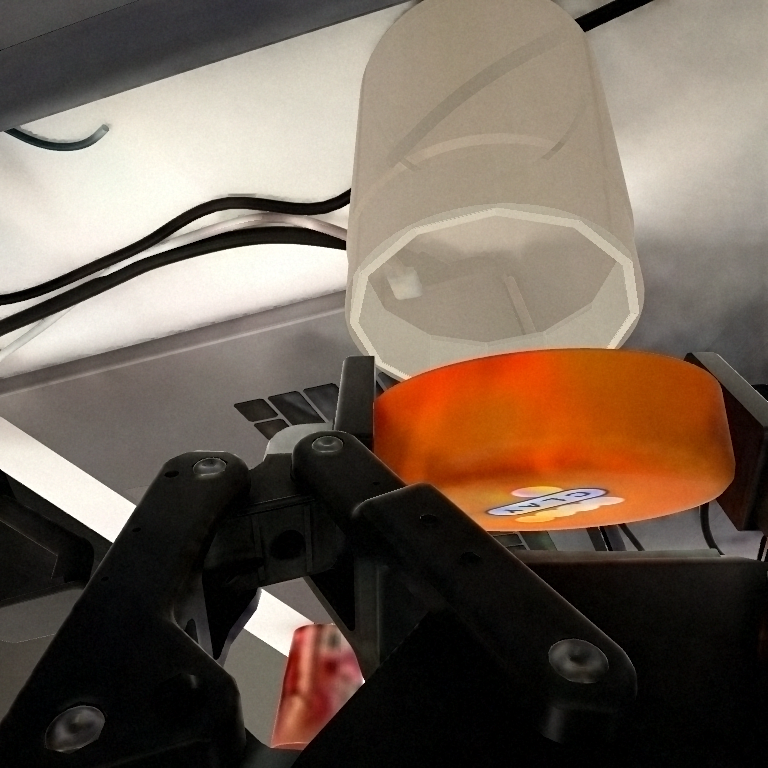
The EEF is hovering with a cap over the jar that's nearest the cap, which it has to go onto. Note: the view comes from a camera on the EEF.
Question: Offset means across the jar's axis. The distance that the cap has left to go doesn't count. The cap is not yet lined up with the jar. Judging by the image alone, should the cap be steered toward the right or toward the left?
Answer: Toward the left
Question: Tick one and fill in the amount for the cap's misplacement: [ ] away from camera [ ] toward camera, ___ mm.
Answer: Away from camera, 4.3 mm
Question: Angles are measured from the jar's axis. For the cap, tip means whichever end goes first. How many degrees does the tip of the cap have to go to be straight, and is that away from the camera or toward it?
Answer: 14.7°, away from the camera
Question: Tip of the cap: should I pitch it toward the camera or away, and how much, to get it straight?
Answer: Away, 14.7°
